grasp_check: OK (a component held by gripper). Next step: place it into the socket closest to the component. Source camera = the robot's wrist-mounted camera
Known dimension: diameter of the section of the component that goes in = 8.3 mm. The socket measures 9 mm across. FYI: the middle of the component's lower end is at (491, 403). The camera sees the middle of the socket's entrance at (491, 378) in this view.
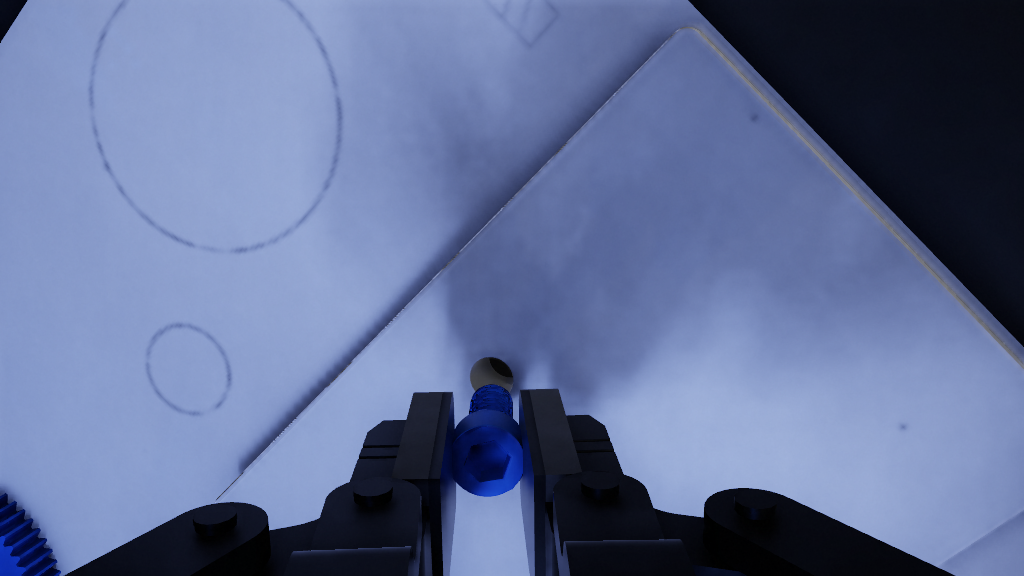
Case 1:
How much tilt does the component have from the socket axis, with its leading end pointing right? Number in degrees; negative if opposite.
-14
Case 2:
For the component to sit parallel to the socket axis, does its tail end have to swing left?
Yes
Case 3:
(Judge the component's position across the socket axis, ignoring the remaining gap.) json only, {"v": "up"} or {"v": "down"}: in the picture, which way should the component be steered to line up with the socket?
{"v": "up"}
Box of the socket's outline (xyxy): [470, 357, 512, 399]
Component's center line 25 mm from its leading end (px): (487, 454)
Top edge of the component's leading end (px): (491, 383)
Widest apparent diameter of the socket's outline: 44 px
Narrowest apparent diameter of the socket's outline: 40 px
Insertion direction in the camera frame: [0.25, -0.23, 0.94]
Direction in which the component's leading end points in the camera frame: [0.01, -0.22, 0.97]
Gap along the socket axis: 6.1 mm
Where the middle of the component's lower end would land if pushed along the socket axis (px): (499, 392)
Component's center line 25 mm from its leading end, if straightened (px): (451, 455)
